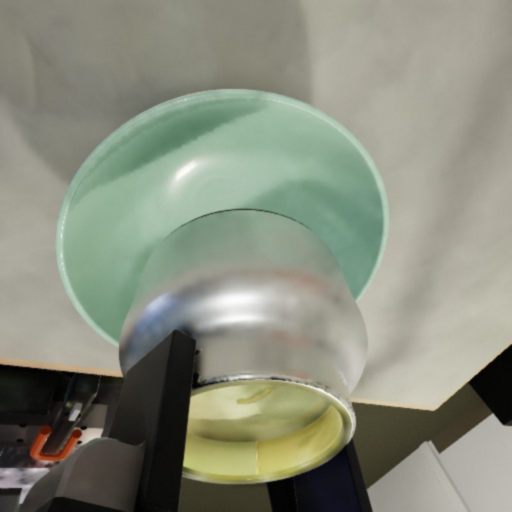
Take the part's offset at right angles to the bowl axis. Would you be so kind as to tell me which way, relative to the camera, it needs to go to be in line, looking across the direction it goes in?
Away from the camera
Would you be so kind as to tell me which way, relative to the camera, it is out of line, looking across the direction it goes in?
Toward the camera
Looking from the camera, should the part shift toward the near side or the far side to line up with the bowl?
Far side
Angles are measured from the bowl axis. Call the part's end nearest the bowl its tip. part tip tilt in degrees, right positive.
8
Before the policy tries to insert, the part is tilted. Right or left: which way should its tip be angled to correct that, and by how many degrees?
Left, 8 degrees
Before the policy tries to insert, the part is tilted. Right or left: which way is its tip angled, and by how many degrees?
Right, 8 degrees
